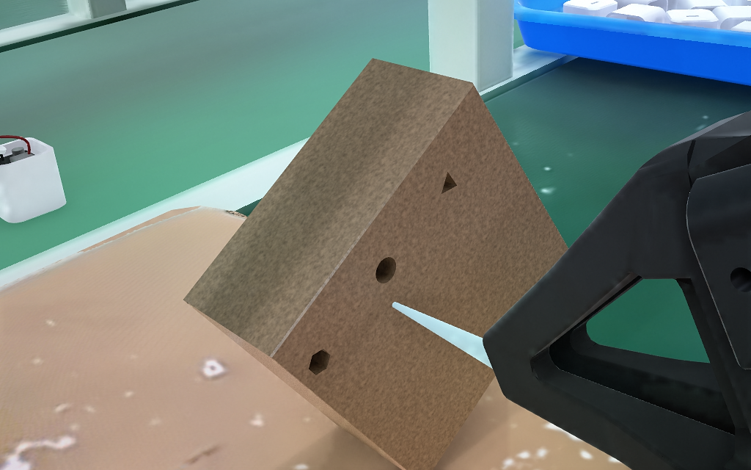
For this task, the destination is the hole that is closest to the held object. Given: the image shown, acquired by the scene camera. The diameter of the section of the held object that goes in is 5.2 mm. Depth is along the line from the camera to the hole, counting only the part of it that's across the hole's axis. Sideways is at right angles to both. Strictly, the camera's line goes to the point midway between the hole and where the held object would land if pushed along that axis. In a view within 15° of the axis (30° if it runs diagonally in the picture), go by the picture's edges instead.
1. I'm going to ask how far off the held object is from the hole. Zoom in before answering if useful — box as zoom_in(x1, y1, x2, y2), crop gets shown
zoom_in(340, 230, 510, 400)
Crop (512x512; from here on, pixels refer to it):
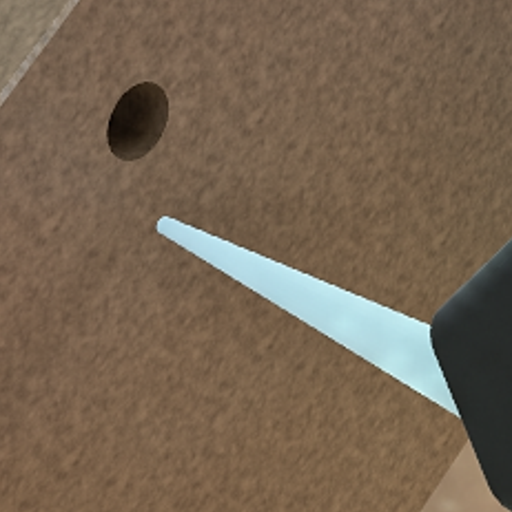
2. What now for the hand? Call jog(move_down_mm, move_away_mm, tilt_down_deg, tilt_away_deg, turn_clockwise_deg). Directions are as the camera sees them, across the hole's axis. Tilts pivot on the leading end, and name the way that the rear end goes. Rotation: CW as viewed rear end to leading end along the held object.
jog(-6.5, -4.8, 0, 0, 0)
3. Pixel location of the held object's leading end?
(163, 224)
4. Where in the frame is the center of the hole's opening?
(138, 121)
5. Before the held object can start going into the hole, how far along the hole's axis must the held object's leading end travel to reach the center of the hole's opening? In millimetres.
3.0 mm
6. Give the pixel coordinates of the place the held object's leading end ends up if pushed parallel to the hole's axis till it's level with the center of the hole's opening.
(137, 211)
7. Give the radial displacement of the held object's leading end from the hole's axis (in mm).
8.1 mm
